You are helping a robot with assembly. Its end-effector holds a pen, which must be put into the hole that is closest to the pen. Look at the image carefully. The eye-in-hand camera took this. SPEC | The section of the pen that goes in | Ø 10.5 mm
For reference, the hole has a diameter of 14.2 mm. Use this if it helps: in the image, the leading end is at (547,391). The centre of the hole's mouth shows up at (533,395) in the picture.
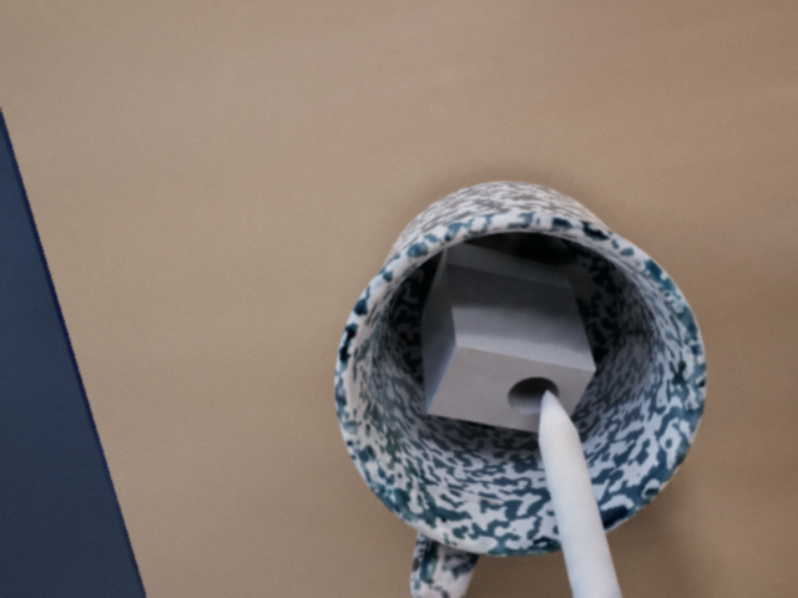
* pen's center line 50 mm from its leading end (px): (586,551)
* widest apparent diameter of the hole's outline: 52 px
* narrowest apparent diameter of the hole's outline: 36 px
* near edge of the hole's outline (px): (529,377)
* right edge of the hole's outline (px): (559,390)
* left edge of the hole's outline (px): (507,401)
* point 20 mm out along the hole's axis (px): (544,450)
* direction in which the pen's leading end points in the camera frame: [-0.07, -0.68, 0.73]
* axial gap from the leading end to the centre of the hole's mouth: 1 mm
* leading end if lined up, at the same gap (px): (534,398)
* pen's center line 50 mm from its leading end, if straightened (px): (581,543)
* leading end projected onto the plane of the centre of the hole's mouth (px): (546,389)
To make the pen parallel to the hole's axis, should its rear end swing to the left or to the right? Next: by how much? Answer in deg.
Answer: left, 1°
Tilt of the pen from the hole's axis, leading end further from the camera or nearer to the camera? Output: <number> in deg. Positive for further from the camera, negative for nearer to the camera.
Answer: -4
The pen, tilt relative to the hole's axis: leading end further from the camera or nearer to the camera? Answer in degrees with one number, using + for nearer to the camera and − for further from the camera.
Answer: 4
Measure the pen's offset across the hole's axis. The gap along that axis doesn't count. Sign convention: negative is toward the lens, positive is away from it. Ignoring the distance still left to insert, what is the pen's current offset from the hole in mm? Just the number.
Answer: -2
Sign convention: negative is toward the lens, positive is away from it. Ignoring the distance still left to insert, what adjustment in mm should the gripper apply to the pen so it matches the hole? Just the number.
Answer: 2
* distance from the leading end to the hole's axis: 4 mm
